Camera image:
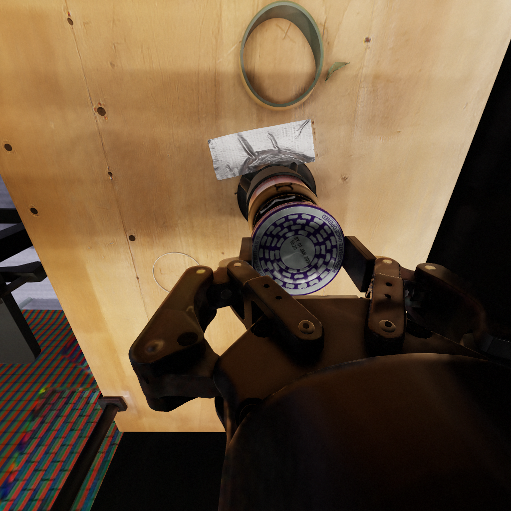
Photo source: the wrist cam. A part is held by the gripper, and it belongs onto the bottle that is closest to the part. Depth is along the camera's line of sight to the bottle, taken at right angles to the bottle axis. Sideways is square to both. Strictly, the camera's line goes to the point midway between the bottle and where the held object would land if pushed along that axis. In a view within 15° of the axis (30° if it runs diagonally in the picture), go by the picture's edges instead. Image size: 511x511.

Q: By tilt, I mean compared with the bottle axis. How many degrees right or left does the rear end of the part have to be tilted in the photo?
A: 4° left.

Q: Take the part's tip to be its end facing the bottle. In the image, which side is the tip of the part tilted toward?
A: Left

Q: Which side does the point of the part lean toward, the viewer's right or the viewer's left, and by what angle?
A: The viewer's left, 4°

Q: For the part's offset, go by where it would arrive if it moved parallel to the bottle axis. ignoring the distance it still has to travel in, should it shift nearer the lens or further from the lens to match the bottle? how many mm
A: further from the lens, 1.5 mm

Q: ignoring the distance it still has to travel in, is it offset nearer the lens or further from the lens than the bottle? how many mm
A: nearer the lens, 1.5 mm

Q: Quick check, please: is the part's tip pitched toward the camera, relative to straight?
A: No

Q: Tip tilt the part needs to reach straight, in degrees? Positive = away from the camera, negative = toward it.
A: -10°

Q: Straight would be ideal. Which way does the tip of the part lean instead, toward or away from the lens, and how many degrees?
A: Away from the lens, 10°
